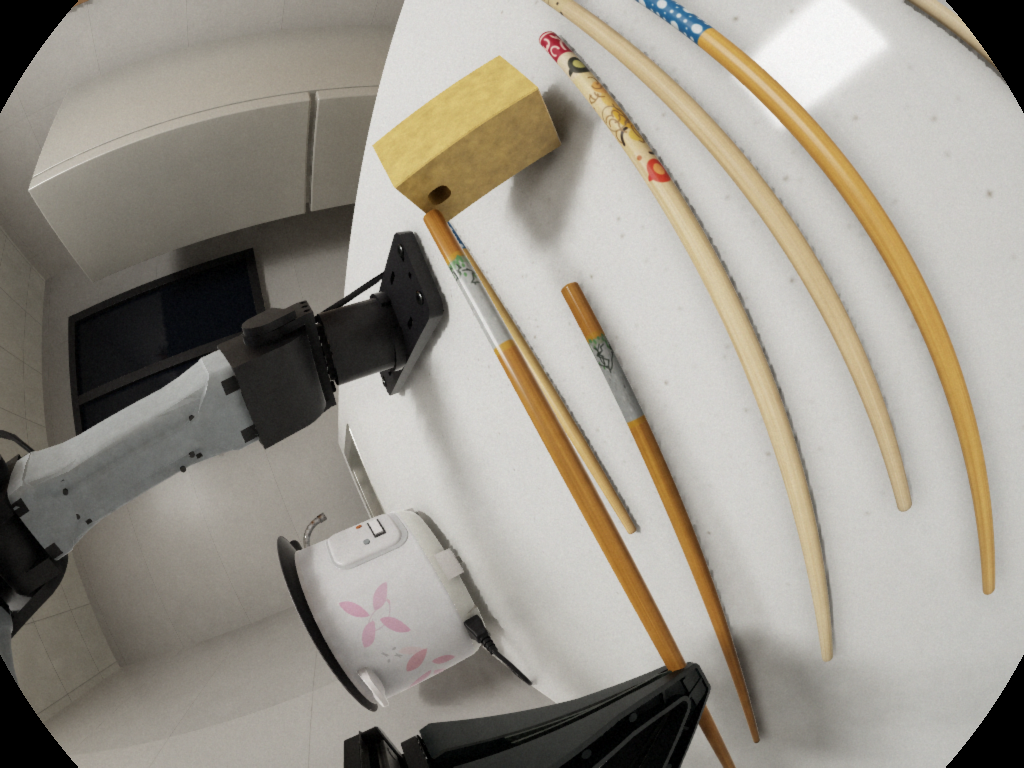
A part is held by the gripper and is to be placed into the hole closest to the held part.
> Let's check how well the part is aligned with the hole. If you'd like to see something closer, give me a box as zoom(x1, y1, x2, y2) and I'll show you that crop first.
zoom(360, 150, 480, 270)
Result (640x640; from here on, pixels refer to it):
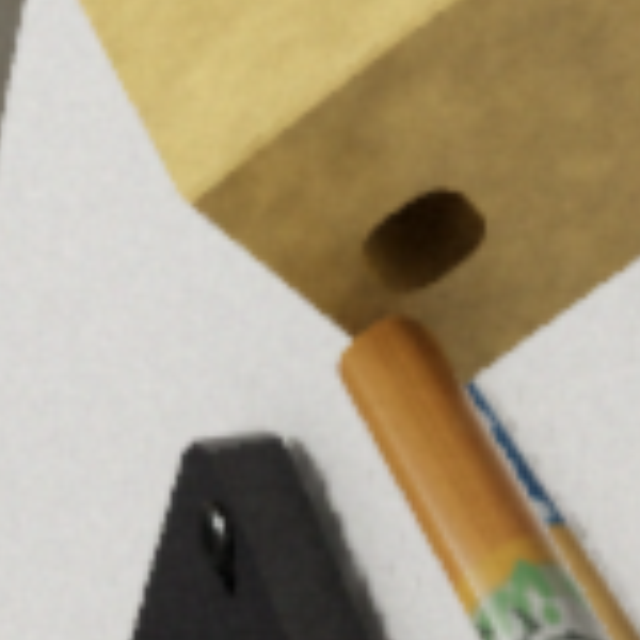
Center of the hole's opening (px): (423, 241)
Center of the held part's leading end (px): (383, 350)
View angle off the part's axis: 50°
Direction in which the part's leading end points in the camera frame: [-0.46, -0.86, 0.22]
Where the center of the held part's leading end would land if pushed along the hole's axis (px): (371, 328)
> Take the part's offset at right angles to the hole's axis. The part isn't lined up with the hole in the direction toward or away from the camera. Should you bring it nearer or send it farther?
Nearer
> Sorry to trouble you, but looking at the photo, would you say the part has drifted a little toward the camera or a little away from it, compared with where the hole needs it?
away
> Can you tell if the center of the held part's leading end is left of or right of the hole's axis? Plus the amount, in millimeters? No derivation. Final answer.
Left, 5.8 mm
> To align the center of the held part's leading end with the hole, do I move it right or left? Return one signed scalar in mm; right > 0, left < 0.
5.8
